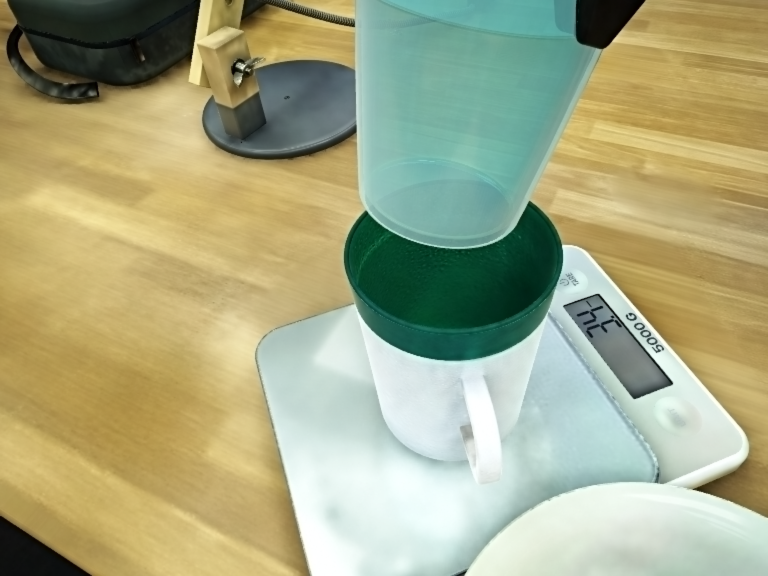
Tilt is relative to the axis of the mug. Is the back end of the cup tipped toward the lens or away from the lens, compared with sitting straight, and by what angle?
Away from the lens, 8°

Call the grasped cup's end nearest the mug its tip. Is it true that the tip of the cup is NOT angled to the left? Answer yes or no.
no

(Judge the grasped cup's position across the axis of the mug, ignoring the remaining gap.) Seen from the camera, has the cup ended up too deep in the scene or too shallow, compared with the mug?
Too deep

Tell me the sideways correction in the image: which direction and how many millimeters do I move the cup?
Right, 4.3 mm

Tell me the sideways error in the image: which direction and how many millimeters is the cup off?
Left, 4.3 mm
